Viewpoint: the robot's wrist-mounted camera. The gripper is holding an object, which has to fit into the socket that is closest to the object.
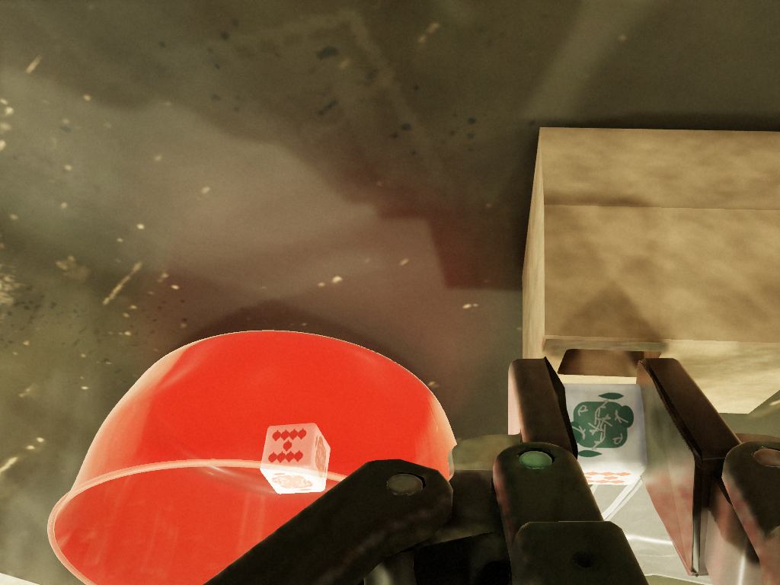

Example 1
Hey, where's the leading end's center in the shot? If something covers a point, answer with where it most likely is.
(592, 393)
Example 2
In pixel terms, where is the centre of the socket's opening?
(606, 363)
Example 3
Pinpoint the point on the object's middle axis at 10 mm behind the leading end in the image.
(595, 446)
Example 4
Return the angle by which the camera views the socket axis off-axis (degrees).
73 deg
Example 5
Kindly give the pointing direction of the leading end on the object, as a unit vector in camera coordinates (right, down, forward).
[0.03, -0.93, 0.37]
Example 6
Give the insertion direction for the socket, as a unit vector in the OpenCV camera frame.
[0.05, -0.93, 0.35]
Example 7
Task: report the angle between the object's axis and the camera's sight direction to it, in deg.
75 deg
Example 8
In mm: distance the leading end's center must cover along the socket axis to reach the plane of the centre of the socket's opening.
6.6 mm
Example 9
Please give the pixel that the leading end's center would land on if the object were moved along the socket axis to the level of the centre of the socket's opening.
(592, 360)
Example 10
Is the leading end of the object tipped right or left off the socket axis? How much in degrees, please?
Left, 1 deg
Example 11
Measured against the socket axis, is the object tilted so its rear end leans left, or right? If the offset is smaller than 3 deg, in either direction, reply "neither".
neither
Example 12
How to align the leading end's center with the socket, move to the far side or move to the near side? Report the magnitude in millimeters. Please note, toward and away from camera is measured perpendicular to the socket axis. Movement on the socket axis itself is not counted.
Far side, 2.6 mm
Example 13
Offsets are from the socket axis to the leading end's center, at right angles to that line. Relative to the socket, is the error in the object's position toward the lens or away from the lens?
Toward the lens
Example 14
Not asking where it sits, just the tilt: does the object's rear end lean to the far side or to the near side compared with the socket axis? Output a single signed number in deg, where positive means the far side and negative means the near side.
-1
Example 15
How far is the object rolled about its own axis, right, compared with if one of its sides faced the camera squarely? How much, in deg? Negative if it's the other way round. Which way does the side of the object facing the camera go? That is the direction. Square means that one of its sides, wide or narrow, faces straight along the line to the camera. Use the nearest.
7
